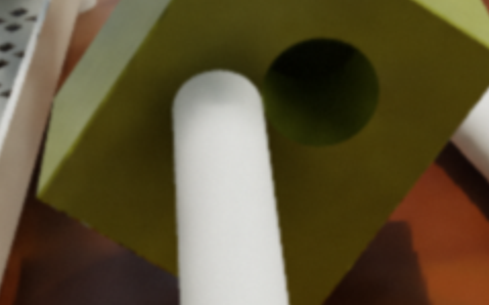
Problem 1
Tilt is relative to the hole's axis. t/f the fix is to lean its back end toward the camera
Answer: true
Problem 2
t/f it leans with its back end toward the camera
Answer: false
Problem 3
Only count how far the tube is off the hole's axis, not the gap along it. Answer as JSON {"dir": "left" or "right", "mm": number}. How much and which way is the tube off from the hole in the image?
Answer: {"dir": "left", "mm": 18}
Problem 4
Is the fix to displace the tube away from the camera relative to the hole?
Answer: Yes
